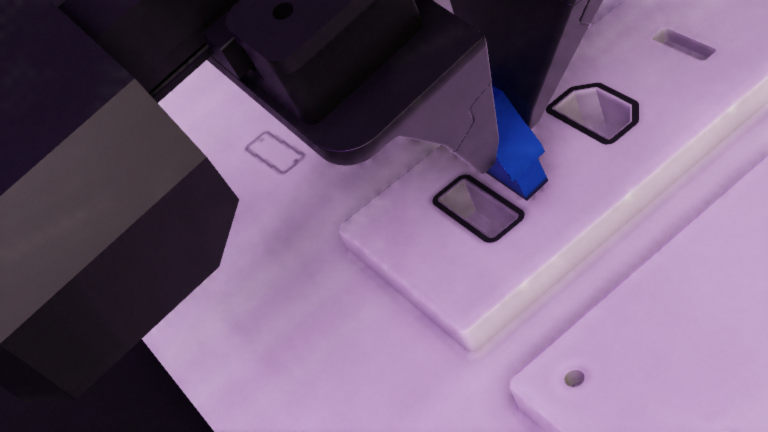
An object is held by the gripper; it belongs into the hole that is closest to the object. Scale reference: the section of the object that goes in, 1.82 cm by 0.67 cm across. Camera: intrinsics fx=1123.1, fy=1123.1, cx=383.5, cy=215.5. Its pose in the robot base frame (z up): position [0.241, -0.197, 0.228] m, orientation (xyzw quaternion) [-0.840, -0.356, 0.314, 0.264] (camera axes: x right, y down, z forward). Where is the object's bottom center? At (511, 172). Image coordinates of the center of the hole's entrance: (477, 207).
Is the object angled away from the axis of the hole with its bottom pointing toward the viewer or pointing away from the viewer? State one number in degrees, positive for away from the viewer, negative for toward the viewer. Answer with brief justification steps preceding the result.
If it were straight, the object would be seen about 48° from end-on
It's seen about 43° from end-on
Its upper end leans 48 - 43 = 5° toward the viewer, so its bottom points away from the viewer
Final answer: +5
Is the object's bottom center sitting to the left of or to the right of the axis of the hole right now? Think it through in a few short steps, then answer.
Bottom at (511, 172), hole at (477, 207)
Gap along the axis ≈ 2.9 mm
Pushed straight in, it lands at (514, 181)
Its miss has a component of 44.1 px to the right
Scale that way ≈ 4.5 px/mm
Offset = 44.1 / 4.5 = 9.8 mm
Final answer: Right
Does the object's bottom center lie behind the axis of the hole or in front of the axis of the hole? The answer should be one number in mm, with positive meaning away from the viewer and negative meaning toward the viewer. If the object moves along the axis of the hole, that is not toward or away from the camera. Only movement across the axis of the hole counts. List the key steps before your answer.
Bottom at (511, 172), hole at (477, 207)
Gap along the axis ≈ 2.9 mm
Pushed straight in, it lands at (514, 181)
Its miss has a component of 10.2 px away from the viewer
Scale that way ≈ 3.05 px/mm
Offset = 10.2 / 3.05 = 3.3 mm
Final answer: +3.3
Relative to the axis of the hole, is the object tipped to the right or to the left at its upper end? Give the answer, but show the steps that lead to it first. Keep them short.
Bottom at (511, 172)
10 mm back along its center line: (496, 144)
If it were straight, that would be at (498, 140)
The difference has a component of 3.5 px to the left
At about 4.65 px/mm, that's 3.5 / 4.65 = 0.8 mm
Its upper end leans asin(0.8 / 10) = 5° that way, so its bottom points to the right
Final answer: Left
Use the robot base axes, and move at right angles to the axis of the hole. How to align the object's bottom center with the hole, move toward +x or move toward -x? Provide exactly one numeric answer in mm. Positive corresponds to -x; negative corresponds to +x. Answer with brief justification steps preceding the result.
Move to the right ≈ -9.8 mm, along [0.42, 0.91, 0.00]
Move away from the viewer ≈ -3.4 mm, along [-0.91, 0.42, 0.00]
x: -9.8 × 0.42 + -3.4 × -0.91 = -1.0 mm
Final answer: +1.0
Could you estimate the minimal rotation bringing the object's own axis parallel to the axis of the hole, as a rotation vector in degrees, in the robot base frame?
[-6, -2, 0]
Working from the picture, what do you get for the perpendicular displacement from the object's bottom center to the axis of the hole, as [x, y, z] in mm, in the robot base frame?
[-1.1, -10.3, 0.0]
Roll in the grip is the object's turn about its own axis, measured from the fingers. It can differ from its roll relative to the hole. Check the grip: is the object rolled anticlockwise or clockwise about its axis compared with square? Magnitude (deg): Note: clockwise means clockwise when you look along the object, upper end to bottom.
Clockwise, 1°
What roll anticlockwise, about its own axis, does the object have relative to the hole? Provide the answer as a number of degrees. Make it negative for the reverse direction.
0
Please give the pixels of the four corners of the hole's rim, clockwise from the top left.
(438, 199), (463, 179), (517, 216), (491, 237)
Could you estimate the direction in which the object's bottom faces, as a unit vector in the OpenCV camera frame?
[0.39, 0.58, 0.71]
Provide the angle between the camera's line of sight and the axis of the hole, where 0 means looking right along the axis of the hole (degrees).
47°
